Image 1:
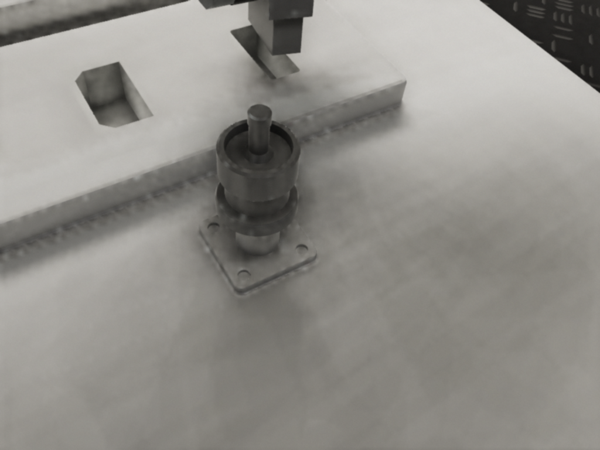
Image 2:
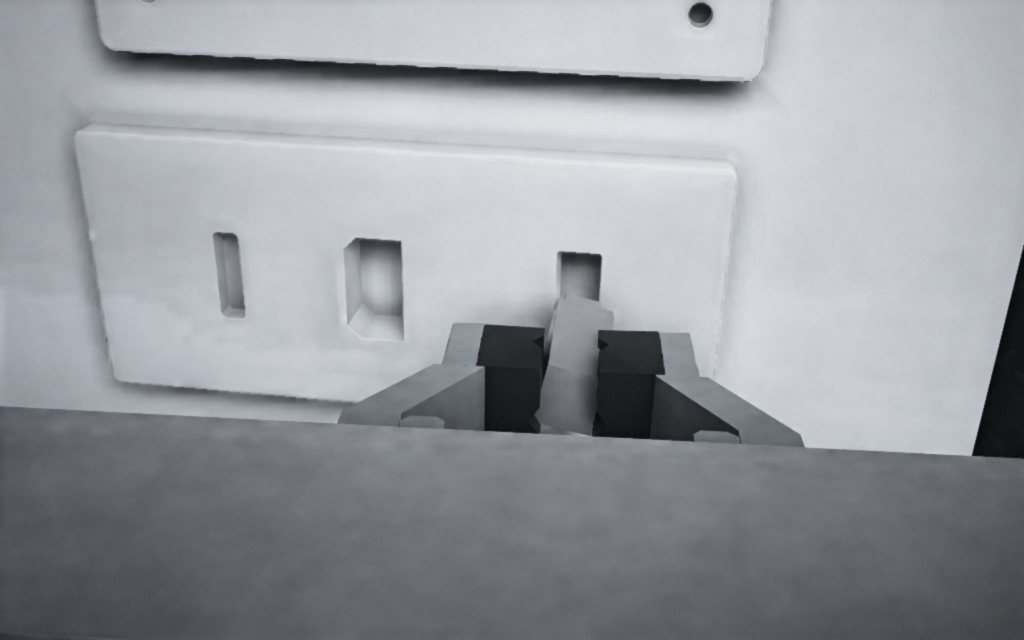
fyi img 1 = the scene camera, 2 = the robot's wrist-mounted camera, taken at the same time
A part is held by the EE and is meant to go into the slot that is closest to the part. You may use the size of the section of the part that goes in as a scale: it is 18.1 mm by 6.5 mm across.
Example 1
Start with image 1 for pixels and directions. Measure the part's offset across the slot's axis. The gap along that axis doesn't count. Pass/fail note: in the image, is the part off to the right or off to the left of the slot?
Off to the right
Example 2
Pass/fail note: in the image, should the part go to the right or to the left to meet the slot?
To the left
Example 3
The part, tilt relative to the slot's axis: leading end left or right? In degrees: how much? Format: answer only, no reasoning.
0 degrees
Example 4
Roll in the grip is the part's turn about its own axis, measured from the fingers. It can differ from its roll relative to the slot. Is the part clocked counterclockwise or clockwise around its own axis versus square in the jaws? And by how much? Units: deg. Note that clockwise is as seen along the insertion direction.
clockwise, 12 degrees
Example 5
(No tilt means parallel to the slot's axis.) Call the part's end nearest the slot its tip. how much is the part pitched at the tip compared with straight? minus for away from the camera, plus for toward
+9°
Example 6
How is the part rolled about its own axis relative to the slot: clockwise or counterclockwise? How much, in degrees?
clockwise, 12 degrees
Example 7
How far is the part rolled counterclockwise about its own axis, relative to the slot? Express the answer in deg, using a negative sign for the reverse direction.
-12
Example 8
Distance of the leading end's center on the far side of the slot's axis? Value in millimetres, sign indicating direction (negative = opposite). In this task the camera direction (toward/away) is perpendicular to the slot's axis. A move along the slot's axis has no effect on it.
-4.0
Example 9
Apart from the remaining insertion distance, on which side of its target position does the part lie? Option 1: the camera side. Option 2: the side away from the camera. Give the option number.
1
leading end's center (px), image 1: x=273, y=35
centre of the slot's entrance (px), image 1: x=264, y=50
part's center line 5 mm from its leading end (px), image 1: x=274, y=13
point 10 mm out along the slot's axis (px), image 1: x=265, y=12
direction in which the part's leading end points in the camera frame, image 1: [-0.07, 0.73, 0.68]
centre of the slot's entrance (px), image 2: x=576, y=306
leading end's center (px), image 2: x=570, y=346
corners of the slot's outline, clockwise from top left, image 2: x=556, y=251, x=602, y=254, x=595, y=360, x=552, y=356
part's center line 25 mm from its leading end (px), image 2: x=568, y=399
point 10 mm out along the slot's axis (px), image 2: x=571, y=331
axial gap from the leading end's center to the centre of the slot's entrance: 6.9 mm
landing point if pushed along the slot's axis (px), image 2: x=573, y=329
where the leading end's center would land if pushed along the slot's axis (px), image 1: x=272, y=61
